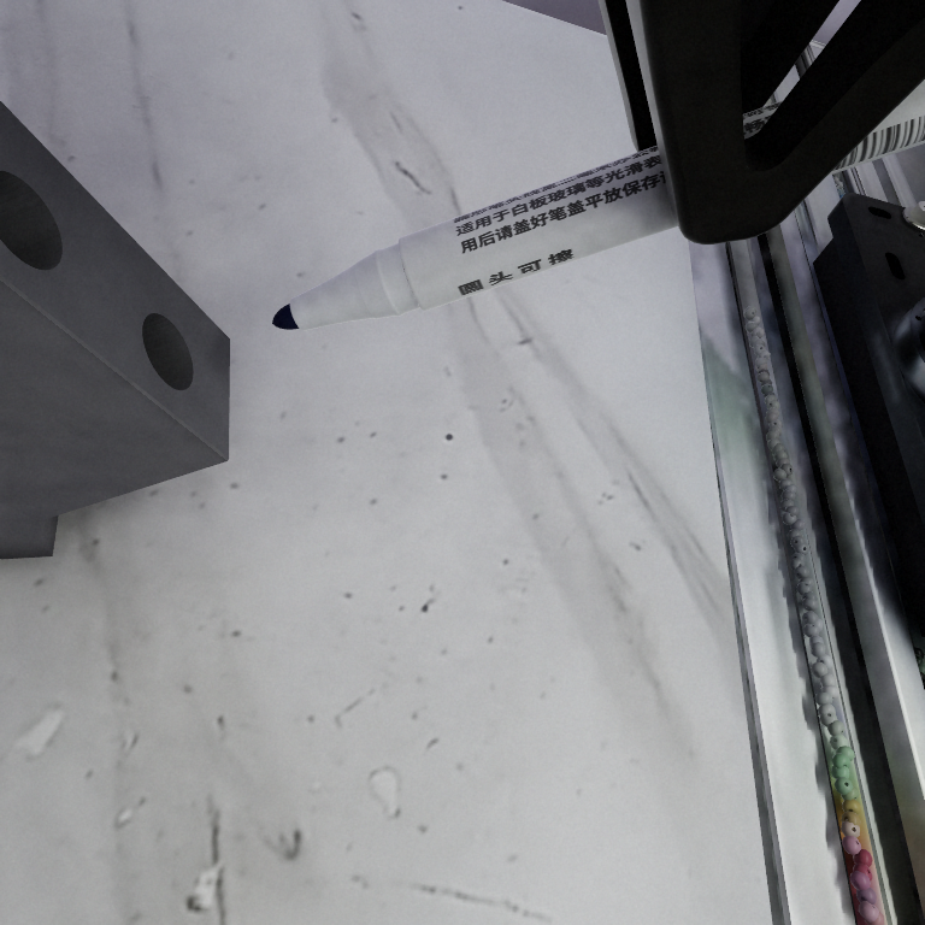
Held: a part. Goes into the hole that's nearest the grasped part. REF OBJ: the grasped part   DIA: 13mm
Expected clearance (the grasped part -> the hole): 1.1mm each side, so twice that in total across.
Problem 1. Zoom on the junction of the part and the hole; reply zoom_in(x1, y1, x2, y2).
zoom_in(50, 20, 590, 560)
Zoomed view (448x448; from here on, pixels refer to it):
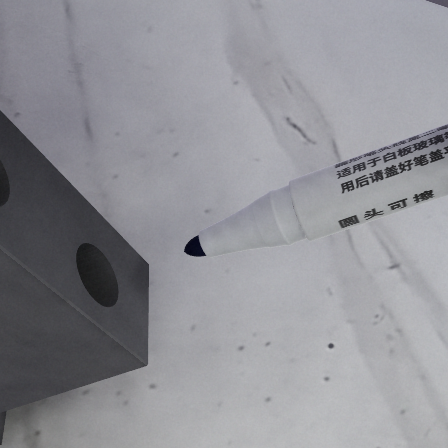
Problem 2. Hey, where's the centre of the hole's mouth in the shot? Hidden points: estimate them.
[98, 275]
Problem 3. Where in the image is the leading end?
[183, 251]
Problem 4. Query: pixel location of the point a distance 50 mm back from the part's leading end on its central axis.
[407, 174]
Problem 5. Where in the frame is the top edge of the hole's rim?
[84, 243]
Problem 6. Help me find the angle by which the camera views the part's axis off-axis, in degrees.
69°
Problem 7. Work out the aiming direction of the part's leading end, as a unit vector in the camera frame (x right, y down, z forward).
[-0.94, 0.28, 0.19]
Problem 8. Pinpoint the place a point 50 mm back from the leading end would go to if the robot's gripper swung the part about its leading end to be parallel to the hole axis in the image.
[406, 172]
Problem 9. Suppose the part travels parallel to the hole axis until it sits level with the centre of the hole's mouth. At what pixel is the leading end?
[89, 285]
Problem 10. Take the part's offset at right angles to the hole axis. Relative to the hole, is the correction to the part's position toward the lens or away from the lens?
Away from the lens
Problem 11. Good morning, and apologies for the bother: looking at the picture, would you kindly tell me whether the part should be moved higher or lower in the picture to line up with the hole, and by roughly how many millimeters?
Higher, by 1.4 mm
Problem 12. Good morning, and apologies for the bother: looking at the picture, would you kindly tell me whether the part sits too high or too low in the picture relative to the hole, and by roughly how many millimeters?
Too low, by 1.4 mm
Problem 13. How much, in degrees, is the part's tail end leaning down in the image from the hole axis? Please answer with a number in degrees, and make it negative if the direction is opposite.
0
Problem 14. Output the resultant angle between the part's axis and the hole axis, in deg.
0°
